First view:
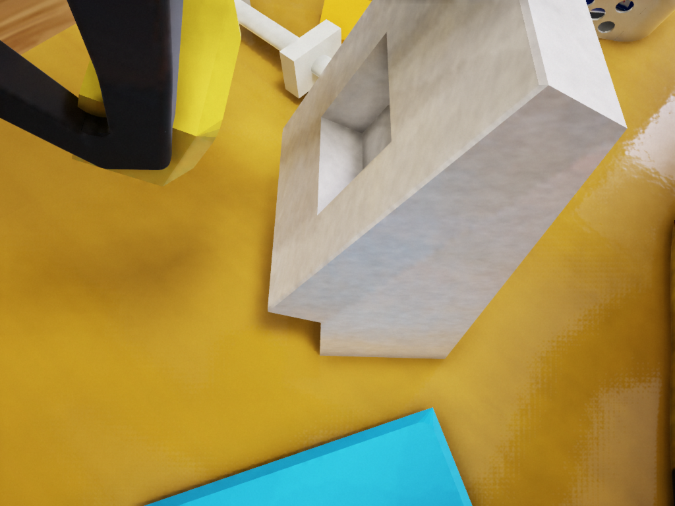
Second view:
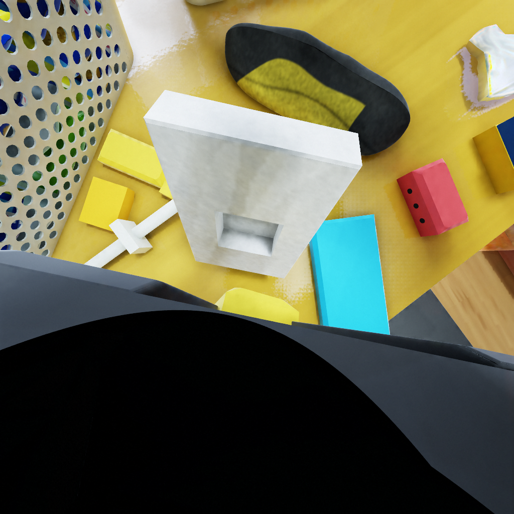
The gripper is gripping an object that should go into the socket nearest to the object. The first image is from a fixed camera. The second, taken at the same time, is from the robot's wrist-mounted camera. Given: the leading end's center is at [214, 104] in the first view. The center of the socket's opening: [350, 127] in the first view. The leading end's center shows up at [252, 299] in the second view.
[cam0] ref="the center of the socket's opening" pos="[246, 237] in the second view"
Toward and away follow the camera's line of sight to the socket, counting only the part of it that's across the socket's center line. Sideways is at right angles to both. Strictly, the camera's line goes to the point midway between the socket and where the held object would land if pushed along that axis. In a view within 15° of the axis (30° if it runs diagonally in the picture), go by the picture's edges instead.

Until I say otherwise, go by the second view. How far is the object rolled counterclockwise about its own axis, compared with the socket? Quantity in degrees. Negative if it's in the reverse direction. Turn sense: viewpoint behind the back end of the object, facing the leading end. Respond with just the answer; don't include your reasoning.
-14
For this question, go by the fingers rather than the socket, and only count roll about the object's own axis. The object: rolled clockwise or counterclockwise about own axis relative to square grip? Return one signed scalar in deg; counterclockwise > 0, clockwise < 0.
-11
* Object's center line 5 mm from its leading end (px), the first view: [192, 96]
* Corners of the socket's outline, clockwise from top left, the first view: [386, 32], [391, 141], [317, 215], [321, 117]
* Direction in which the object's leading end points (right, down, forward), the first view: [0.86, 0.25, 0.43]
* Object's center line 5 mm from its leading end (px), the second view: [250, 310]
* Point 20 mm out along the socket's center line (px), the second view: [239, 268]
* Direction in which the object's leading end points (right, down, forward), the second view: [0.16, -0.87, 0.47]
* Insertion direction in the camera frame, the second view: [0.16, -0.87, 0.46]
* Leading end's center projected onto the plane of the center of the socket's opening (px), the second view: [263, 240]
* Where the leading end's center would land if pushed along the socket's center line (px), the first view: [351, 155]
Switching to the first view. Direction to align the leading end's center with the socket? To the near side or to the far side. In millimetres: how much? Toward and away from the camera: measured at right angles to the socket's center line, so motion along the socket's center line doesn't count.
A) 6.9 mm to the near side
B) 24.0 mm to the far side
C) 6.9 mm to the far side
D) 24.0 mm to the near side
C
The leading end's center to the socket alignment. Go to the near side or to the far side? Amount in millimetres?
6.9 mm to the far side
